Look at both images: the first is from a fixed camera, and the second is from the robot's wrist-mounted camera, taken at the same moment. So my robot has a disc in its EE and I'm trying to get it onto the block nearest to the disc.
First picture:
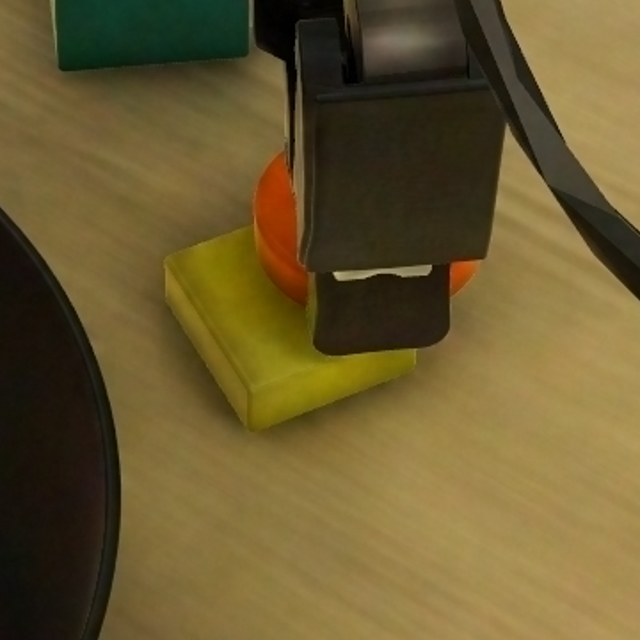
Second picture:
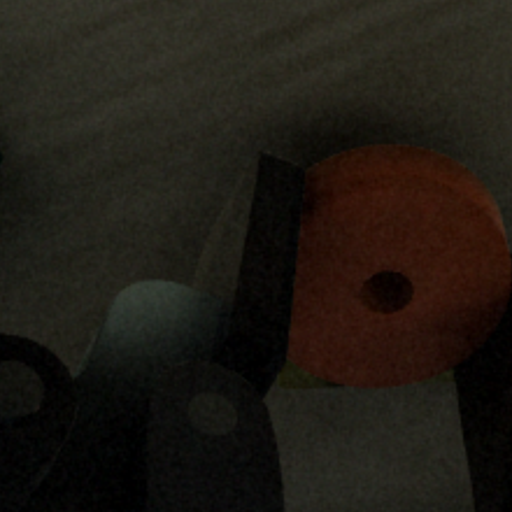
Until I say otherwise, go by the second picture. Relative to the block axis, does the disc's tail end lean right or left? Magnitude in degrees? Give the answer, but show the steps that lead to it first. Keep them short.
Leading end at [383, 242]
10 mm back along its center line: [386, 292]
If it were straight, that would be at [391, 291]
The difference has a component of 5.3 px left
At about 7.1 px/mm, that's 5.3 / 7.1 = 0.7 mm
Its tail end leans asin(0.7 / 10) = 4° that way, so its leading end points right
Final answer: 4 degrees left

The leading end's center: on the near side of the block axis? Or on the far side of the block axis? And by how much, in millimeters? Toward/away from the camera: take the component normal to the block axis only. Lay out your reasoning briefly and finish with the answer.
The second picture: leading end at [383, 242], block at [384, 316]
The first picture: leading end at [370, 242], block at [290, 289]
Let g be the gap along the axis, d the offset away from the second picture's camera, and s the offset to the right in the second picture
s ≈ 1.5 mm
In the second picture it looks -10.0 mm out along the axis: 0.71 g + 0.7 d = -10.0
In the first picture it looks 7.9 mm out along the axis: 0.65 g - 0.51 d - 0.57 s = 7.9
Solving: g = 1.3 mm, d = -15.6 mm
Final answer: 15.6 mm to the near side
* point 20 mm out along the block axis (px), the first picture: [293, 205]
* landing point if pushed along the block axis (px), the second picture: [382, 236]
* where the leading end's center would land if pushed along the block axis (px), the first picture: [370, 248]

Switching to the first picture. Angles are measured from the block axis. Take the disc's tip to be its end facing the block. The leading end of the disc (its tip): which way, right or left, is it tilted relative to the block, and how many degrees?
Right, 3°
